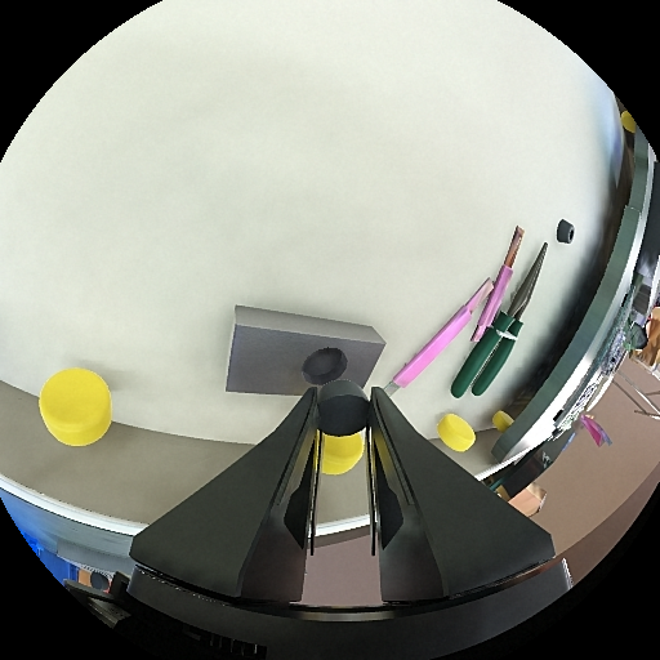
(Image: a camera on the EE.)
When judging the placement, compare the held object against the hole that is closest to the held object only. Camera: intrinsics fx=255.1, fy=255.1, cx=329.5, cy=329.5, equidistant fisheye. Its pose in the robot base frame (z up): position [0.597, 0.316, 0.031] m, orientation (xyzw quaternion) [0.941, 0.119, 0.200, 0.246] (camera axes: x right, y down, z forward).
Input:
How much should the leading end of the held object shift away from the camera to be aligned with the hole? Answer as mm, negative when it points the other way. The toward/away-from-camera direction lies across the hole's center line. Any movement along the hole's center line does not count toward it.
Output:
0.3
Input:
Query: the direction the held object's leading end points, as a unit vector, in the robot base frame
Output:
[0.26, -0.01, -0.96]
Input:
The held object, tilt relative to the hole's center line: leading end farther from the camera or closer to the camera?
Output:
farther
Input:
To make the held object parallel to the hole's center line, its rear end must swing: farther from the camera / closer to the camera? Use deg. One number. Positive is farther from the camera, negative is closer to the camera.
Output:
10.3
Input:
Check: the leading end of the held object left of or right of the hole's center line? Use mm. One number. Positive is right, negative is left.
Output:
0.2
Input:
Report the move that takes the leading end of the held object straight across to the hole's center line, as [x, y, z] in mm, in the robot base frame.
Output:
[0.1, -0.3, 0.0]
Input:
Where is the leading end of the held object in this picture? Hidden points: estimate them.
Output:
(339, 396)
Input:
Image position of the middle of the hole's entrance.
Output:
(325, 367)
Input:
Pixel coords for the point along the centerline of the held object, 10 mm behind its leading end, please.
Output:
(342, 414)
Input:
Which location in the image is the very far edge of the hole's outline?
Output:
(332, 382)
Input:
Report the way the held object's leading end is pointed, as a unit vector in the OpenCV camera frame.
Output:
[-0.08, -0.45, 0.89]
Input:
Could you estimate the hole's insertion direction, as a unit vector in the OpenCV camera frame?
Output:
[-0.32, -0.51, 0.80]
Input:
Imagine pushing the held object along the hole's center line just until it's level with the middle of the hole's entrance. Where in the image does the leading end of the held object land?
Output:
(325, 366)
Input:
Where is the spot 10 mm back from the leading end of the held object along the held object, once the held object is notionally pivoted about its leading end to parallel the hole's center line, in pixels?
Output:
(349, 414)
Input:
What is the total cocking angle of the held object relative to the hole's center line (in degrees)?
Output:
15.3 degrees
